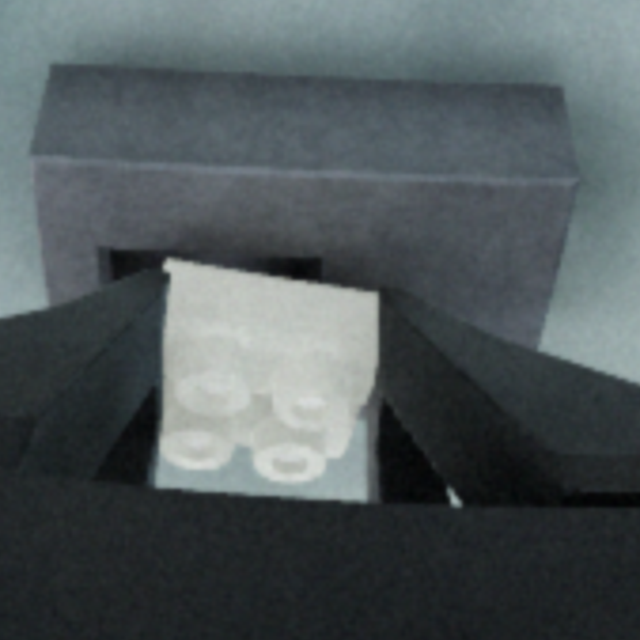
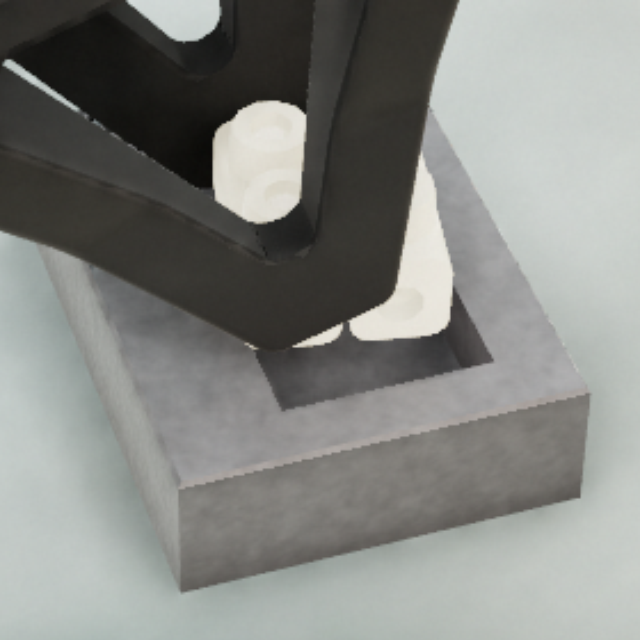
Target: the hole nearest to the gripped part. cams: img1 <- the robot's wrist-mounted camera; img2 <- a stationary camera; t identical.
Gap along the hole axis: 0.001 m

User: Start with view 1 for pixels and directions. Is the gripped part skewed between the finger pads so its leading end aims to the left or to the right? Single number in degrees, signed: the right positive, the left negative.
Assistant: -1
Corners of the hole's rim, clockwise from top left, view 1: (96, 246), (326, 258), (316, 382), (107, 371)
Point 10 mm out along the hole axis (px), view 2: (349, 230)

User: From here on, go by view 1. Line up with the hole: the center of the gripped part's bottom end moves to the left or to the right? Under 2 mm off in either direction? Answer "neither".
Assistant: Left

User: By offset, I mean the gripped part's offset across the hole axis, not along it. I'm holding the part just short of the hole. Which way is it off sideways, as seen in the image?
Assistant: Right.

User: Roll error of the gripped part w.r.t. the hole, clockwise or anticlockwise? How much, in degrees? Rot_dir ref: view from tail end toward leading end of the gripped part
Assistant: Clockwise, 10 degrees

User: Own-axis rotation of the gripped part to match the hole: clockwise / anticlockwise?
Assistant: Anticlockwise
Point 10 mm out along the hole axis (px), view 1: (206, 388)
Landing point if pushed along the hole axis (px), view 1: (257, 319)
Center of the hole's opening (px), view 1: (211, 319)
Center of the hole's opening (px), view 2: (347, 303)
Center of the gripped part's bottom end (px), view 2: (327, 263)
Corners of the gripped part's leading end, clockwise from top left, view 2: (214, 195), (407, 179), (446, 334), (243, 351)
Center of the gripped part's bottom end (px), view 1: (257, 326)
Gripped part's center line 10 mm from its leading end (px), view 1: (254, 397)
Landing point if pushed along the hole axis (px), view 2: (327, 270)
